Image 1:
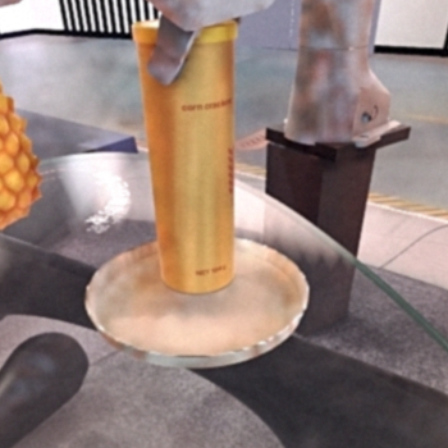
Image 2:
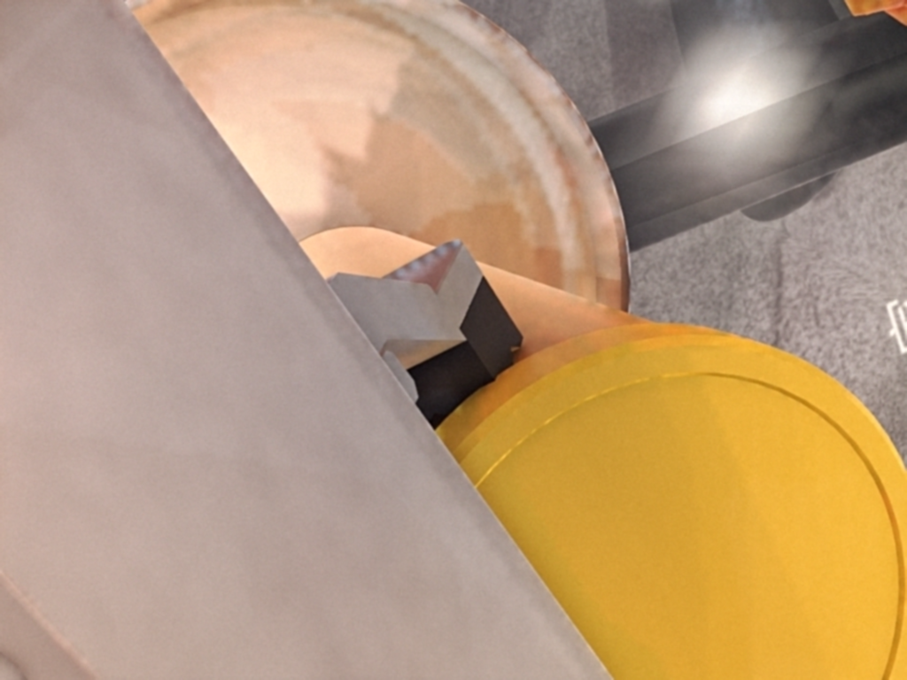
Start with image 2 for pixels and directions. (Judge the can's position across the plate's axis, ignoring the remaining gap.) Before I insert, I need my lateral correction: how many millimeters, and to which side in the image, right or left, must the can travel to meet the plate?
10 mm, left
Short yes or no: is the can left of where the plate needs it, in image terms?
No
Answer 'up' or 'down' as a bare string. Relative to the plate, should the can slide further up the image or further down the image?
up
